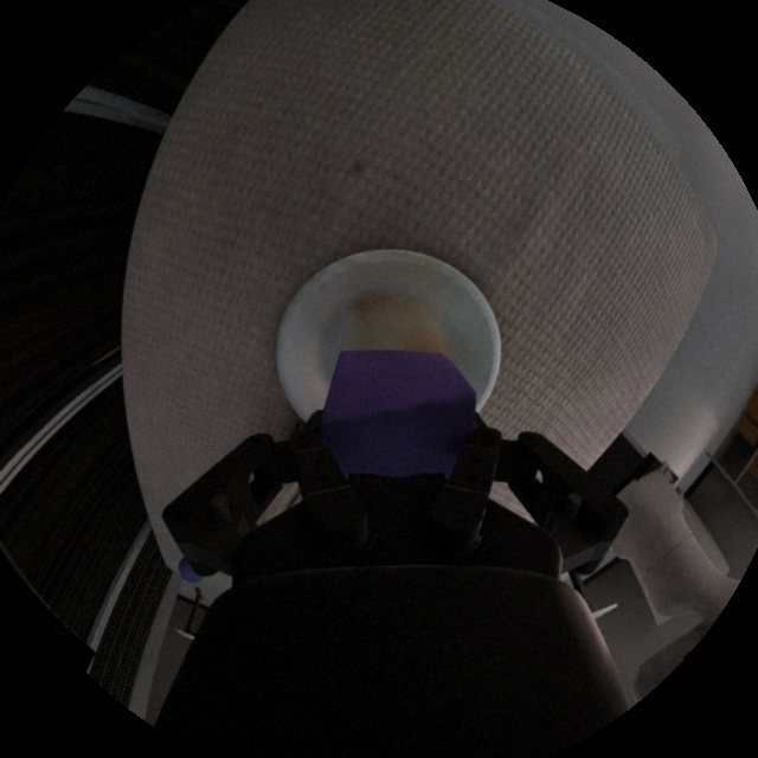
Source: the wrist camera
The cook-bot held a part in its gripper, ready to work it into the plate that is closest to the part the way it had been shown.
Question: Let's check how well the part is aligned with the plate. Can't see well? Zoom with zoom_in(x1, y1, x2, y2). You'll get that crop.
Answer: zoom_in(190, 200, 580, 590)
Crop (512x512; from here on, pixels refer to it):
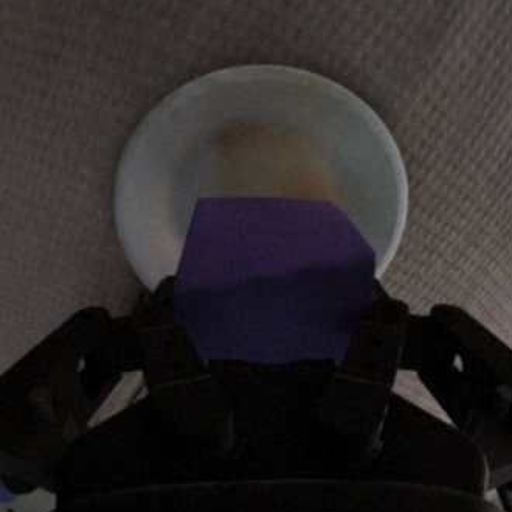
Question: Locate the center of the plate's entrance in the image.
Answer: (258, 224)
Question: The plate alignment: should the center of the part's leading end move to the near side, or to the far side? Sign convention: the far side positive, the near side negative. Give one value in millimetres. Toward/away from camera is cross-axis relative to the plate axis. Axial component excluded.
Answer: -4.9
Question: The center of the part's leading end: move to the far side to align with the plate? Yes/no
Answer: No
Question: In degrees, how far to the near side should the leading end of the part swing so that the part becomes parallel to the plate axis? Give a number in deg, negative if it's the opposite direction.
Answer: -3
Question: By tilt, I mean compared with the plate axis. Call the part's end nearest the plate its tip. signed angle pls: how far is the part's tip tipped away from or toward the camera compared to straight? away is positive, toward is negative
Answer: -3°
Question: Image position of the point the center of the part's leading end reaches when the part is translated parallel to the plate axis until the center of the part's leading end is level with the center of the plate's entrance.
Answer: (261, 231)
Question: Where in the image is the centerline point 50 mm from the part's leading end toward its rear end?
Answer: (266, 330)
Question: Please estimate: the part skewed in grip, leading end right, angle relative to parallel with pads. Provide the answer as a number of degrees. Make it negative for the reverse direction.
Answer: -1
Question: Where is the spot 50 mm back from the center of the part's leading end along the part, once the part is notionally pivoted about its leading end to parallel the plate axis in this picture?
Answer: (267, 325)
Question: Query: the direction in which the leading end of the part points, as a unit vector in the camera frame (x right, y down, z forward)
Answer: [0.01, -0.52, 0.85]
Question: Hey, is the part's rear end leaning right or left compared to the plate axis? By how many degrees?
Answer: Left, 1 degree
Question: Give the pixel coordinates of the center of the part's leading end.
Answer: (263, 258)
